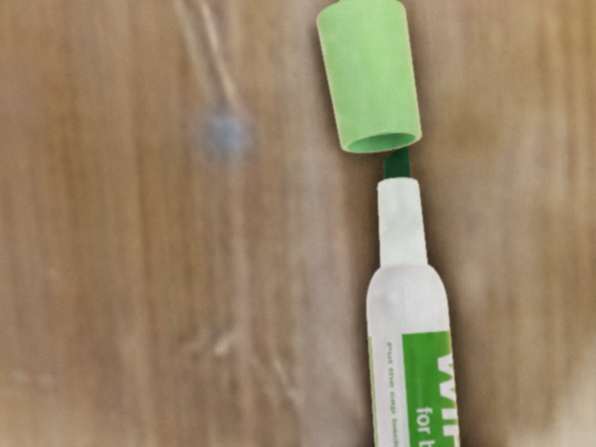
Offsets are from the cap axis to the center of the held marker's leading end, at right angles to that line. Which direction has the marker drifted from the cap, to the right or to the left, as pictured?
It has drifted to the right.

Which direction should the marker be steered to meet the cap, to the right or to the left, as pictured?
It should be steered to the left.

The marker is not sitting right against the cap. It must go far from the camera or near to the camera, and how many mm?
Near to the camera, by 1.9 mm.

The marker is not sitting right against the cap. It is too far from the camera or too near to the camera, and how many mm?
Too far from the camera, by 1.9 mm.

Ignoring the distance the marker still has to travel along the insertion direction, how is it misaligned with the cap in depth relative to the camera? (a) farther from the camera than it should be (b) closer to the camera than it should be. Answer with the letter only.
a

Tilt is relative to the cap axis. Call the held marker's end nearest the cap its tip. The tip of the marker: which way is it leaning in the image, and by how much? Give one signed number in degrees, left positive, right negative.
-5°
